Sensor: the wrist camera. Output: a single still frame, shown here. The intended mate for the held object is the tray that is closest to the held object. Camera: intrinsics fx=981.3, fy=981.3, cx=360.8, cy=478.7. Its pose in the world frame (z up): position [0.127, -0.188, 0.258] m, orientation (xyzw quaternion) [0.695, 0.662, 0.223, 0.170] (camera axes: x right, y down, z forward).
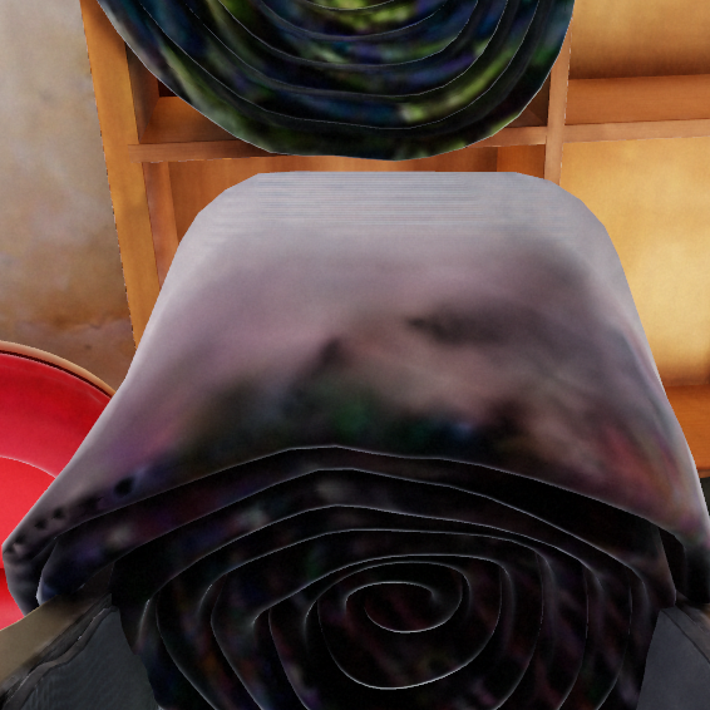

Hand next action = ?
Swing the held object's back end 9 degrees right and 7 degrees toward the camera, pivoting on its leading end. Shift the held object 6 mm left and 7 mm away from the camera. Then push it straight in.

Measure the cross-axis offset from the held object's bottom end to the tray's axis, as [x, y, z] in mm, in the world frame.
[7.5, -4.7, 0.0]

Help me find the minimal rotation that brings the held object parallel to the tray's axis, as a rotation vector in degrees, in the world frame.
[-7, -8, 0]

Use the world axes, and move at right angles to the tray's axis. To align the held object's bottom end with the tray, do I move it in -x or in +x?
+x
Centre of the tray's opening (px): [353, 339]
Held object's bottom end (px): [391, 376]
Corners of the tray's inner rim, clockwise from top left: [140, 160], [550, 142], [524, 482], [189, 504]
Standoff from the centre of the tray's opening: 34 mm
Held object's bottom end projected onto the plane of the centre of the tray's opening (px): [374, 306]
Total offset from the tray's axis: 9 mm
